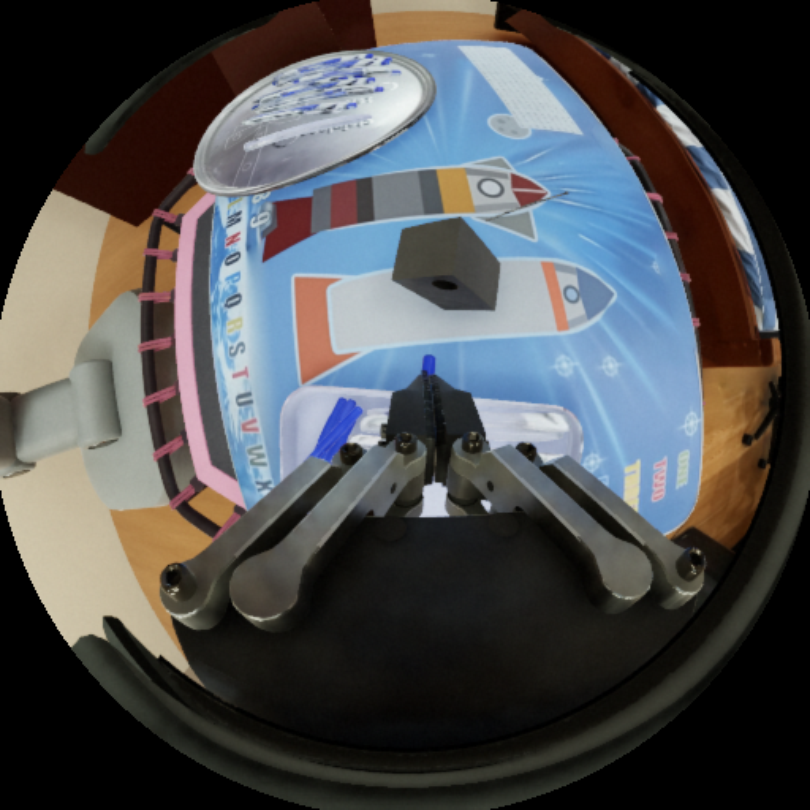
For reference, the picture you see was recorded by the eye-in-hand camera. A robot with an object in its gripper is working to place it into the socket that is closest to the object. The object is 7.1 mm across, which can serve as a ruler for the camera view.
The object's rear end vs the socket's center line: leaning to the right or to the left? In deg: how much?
5 degrees right
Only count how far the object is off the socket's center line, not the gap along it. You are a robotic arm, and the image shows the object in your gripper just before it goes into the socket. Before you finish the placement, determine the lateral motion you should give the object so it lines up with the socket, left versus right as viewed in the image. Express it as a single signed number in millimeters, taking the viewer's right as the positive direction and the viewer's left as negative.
+1.8 mm
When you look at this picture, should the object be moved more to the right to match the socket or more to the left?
right
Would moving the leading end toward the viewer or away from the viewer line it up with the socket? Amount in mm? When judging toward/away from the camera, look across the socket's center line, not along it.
Hard to tell from this view: probably between 4.0 mm toward and 6.0 mm away. I'd look again from closer, or from another side.
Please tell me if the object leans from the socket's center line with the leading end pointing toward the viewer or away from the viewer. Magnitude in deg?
Hard to tell from this view: somewhere between 6 degrees toward and 21 degrees away. A closer look or another angle would help.
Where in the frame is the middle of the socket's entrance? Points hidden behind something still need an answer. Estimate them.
[445, 285]
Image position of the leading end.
[429, 355]
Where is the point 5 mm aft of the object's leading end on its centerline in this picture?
[428, 365]
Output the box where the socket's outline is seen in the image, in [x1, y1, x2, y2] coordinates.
[432, 280, 458, 290]
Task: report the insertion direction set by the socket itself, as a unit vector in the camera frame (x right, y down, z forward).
[0.17, -0.98, -0.09]
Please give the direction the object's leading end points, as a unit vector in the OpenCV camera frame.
[0.08, -0.99, -0.09]
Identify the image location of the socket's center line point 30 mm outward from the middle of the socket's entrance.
[435, 345]
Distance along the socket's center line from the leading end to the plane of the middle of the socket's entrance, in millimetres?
34.5 mm
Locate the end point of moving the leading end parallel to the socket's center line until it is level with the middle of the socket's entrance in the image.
[441, 285]
